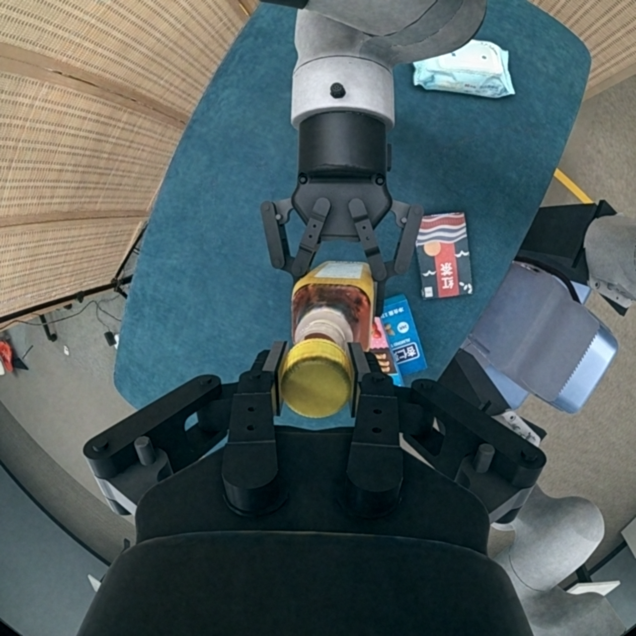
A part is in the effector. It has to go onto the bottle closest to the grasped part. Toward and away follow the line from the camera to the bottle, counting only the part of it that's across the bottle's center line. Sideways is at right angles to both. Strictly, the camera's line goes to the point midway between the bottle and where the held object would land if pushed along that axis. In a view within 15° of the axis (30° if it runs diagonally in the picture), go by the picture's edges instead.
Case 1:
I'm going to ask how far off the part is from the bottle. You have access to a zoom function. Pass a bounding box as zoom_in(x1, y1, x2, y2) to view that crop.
zoom_in(270, 310, 380, 420)
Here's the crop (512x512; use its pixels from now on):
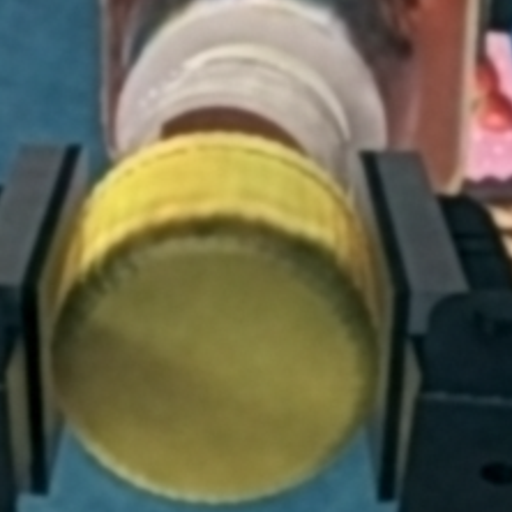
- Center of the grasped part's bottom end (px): [218, 265]
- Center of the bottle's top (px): [223, 198]
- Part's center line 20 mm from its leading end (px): [215, 371]
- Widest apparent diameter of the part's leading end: 298 px
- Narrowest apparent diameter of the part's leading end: 259 px
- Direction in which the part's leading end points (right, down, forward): [0.01, -0.34, 0.94]
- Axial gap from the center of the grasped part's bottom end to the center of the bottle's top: 12.8 mm
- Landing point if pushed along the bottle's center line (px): [237, 218]
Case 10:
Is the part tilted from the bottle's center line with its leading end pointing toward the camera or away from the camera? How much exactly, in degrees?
Toward, 1.1°
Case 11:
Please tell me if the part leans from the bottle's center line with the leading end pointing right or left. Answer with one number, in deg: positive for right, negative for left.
-9.6
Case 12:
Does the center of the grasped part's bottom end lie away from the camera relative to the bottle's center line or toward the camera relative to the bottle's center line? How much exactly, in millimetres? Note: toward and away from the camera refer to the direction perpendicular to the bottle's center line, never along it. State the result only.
Away, 1.6 mm
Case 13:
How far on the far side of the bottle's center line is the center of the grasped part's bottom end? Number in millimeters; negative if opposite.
+1.6
